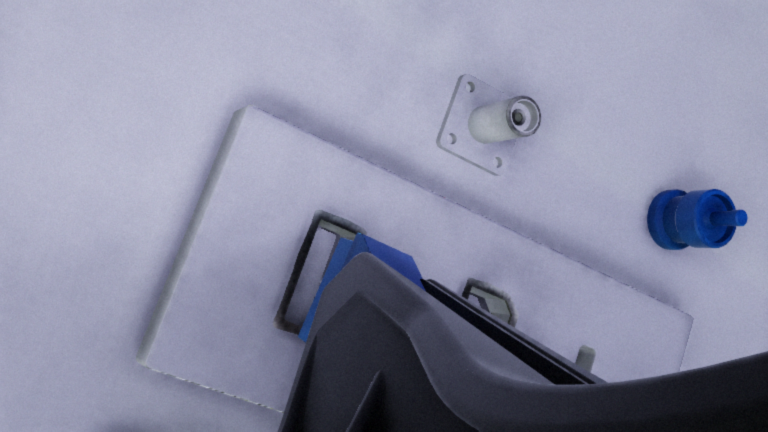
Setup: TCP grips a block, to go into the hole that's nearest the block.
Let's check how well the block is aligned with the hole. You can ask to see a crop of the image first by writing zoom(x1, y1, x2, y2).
zoom(180, 150, 450, 420)
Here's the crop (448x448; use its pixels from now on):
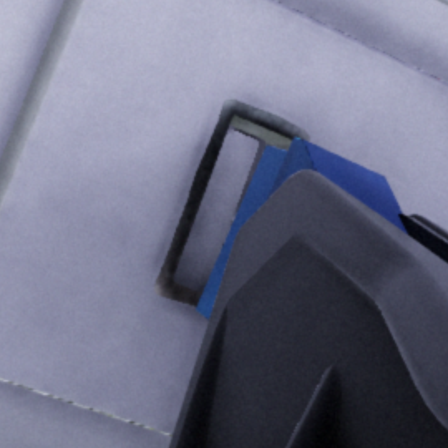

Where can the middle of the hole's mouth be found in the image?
(235, 209)

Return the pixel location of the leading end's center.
(258, 238)

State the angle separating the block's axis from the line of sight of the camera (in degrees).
22 degrees

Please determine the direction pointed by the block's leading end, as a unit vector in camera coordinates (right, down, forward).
[-0.38, -0.09, 0.92]

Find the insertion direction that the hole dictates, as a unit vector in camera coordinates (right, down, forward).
[-0.44, 0.03, 0.90]

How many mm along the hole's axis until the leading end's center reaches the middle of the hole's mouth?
16 mm

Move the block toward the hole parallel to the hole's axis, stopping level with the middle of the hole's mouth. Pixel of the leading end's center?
(204, 231)

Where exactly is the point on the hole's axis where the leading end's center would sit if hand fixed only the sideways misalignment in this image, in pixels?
(292, 214)

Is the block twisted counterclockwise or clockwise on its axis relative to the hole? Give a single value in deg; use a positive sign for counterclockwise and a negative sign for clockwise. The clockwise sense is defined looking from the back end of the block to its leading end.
-1

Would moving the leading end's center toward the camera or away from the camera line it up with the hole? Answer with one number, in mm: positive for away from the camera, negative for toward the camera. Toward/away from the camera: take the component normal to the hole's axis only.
3

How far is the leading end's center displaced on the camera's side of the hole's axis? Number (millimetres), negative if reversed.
3

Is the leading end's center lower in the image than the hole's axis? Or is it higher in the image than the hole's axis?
Lower

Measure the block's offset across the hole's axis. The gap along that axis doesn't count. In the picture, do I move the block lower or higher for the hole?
Move it higher in the picture.

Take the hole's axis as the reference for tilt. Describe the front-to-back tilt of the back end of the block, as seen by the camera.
Leaning toward the camera

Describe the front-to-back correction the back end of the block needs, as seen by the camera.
Leaning away from the camera

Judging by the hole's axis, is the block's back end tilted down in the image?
Yes

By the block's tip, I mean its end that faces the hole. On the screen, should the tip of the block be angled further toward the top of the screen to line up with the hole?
No
